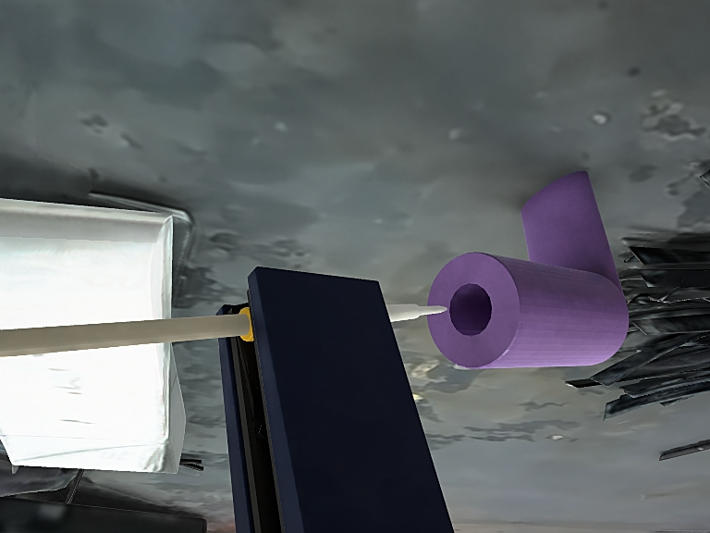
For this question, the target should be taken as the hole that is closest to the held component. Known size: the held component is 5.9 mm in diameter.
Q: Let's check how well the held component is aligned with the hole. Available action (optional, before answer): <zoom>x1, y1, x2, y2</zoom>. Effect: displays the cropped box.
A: <zoom>350, 230, 520, 400</zoom>
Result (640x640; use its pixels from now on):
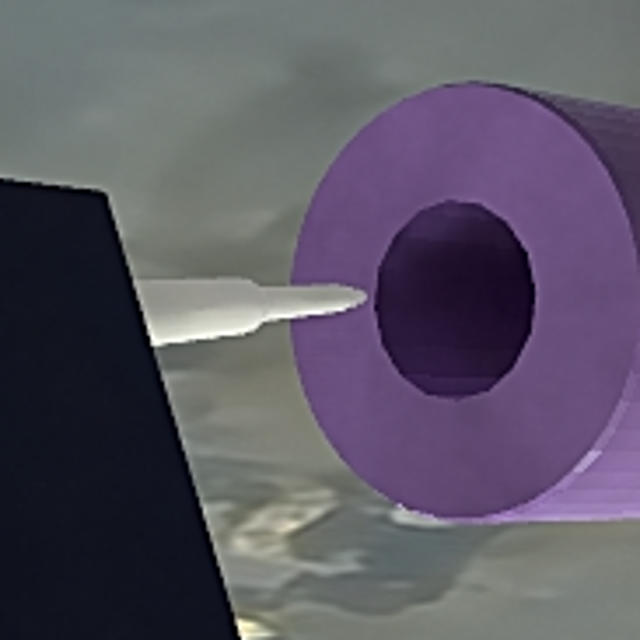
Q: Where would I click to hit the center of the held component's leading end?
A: (362, 296)
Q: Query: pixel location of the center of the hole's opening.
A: (452, 299)
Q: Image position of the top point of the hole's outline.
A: (459, 199)
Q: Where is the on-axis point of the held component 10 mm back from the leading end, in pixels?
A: (245, 305)
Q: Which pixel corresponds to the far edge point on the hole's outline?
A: (374, 293)
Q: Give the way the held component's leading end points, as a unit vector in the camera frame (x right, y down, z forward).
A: [0.78, -0.01, 0.63]
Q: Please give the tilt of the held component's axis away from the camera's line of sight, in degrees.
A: 43 deg
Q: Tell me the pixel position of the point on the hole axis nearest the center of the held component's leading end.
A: (427, 297)
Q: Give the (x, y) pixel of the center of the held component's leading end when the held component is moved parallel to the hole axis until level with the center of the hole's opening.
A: (387, 298)
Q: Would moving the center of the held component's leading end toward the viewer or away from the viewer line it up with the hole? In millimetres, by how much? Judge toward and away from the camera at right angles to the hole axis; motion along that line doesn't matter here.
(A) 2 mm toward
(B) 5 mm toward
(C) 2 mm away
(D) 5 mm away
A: B
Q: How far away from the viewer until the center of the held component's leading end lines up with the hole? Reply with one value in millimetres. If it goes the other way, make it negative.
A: -5
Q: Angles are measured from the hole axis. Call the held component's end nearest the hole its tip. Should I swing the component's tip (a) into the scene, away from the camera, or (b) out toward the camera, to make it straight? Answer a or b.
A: a
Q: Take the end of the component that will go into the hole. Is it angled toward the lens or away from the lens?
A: Toward the lens
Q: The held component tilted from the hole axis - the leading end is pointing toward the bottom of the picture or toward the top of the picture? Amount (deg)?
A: up, 6 deg
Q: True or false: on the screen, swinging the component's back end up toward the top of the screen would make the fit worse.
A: False
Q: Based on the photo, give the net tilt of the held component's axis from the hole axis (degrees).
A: 7 deg
